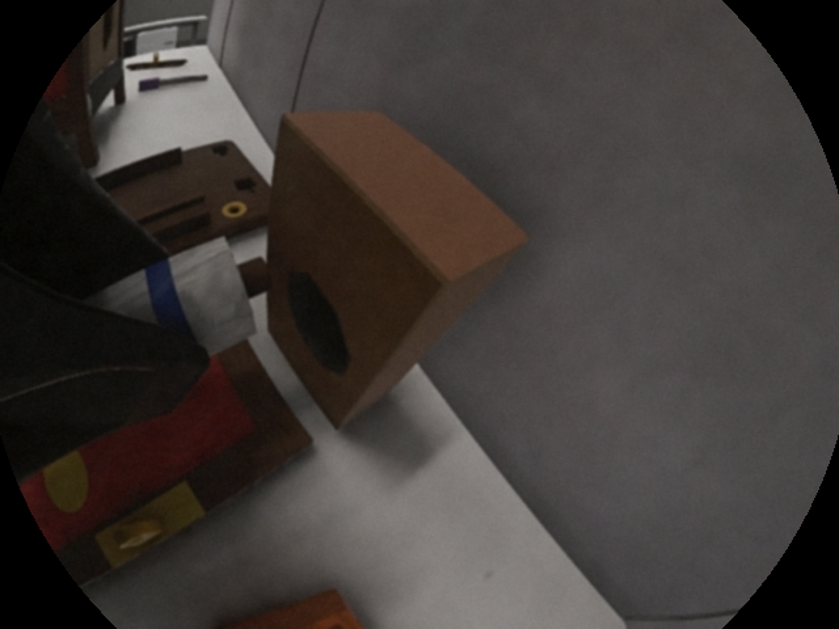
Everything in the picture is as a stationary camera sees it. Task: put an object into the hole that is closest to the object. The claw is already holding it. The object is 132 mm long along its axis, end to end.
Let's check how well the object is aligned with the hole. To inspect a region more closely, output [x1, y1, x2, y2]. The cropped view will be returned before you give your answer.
[80, 50, 500, 470]
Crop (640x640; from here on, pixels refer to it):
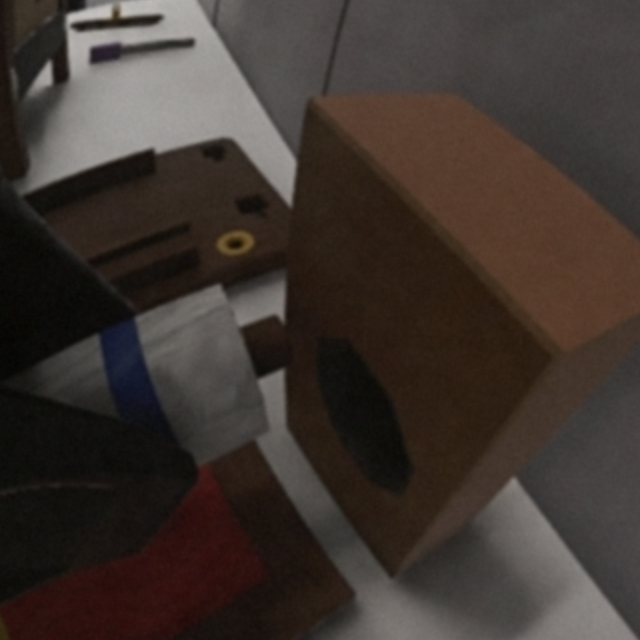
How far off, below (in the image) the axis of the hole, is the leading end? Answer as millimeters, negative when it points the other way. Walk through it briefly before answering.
Leading end at [283, 339], hole at [358, 418]
Gap along the axis ≈ 6.3 mm
Pushed straight in, it lands at [316, 326]
Its miss has a component of 101.3 px up in the image
Scale that way ≈ 5.87 px/mm
Offset = 101.3 / 5.87 = 17.3 mm
Answer: -17.3
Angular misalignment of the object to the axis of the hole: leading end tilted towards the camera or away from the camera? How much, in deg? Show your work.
If it were straight, the object would be seen about 74° from end-on
It's seen about 78° from end-on
Its back end leans 78 - 74 = 4° away from the camera, so its leading end points towards the camera
Answer: Towards, 4°
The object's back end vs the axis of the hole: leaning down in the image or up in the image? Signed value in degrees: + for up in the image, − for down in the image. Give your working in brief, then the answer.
Leading end at [283, 339]
20 mm back along its center line: [173, 385]
If it were straight, that would be at [173, 387]
The difference has a component of 2.4 px up in the image
At about 6.45 px/mm, that's 2.4 / 6.45 = 0.4 mm
Its back end leans asin(0.4 / 20) = 1° that way, so its leading end points down in the image
Answer: +1
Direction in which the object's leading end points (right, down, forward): [0.71, -0.39, 0.58]
